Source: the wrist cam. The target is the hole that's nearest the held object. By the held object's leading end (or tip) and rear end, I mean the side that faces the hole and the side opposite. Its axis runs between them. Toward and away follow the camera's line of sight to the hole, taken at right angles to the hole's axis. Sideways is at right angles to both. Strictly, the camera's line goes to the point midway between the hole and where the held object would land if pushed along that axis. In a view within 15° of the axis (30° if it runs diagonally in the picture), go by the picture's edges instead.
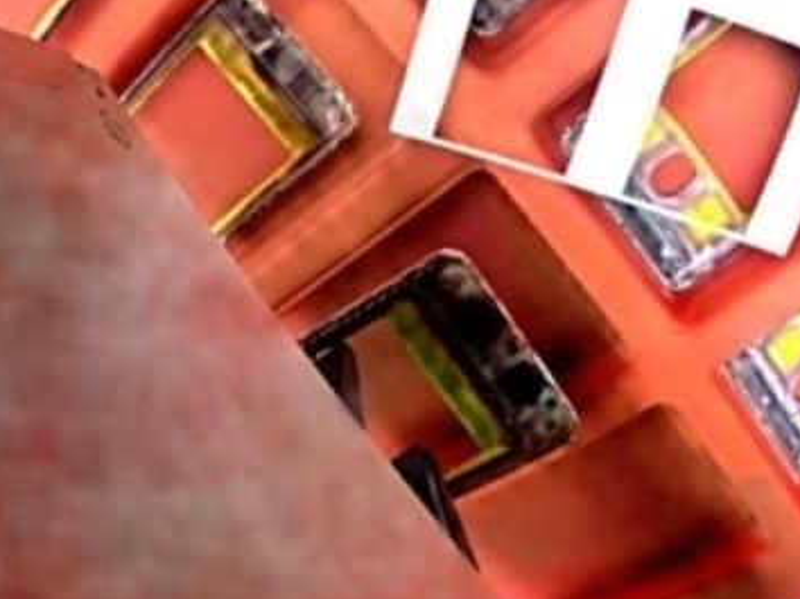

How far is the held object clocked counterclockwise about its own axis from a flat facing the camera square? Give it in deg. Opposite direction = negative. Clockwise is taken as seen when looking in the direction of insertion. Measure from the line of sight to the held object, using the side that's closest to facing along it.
-32
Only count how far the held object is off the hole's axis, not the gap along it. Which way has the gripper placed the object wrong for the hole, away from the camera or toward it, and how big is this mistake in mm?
Toward the camera, 9 mm.
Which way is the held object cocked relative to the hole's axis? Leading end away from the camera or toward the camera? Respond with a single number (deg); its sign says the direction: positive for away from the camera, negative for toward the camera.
5
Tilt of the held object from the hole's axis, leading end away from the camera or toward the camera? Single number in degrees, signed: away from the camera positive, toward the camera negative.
5
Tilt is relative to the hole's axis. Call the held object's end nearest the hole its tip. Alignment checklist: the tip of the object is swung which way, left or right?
left
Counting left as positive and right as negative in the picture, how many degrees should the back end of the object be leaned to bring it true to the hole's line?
2°
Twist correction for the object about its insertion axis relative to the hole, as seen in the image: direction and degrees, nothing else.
counterclockwise 5°
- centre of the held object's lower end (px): (338, 437)
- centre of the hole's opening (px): (365, 395)
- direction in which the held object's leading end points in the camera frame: [0.26, -0.22, 0.94]
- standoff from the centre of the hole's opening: 31 mm
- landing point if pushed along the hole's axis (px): (375, 367)
